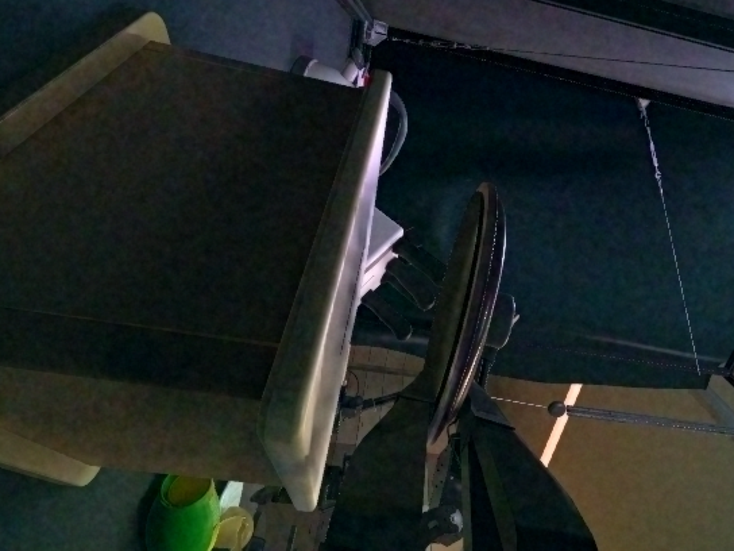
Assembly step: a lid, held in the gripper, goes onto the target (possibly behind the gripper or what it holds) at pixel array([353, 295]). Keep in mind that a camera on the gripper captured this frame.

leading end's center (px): (446, 302)
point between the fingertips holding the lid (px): (445, 394)
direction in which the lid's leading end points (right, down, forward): [-0.97, -0.26, -0.01]
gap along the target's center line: 44 mm
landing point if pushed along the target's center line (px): (354, 288)
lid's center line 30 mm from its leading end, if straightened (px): (506, 312)
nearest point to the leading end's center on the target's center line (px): (445, 310)
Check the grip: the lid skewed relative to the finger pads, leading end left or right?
left
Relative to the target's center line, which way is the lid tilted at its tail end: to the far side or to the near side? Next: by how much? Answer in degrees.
near side, 5°
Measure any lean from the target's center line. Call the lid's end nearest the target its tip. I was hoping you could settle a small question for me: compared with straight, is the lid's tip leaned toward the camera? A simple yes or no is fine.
No
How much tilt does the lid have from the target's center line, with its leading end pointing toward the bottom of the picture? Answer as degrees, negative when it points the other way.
-6
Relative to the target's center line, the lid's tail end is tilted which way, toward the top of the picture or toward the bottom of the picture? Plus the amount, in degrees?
down, 6°
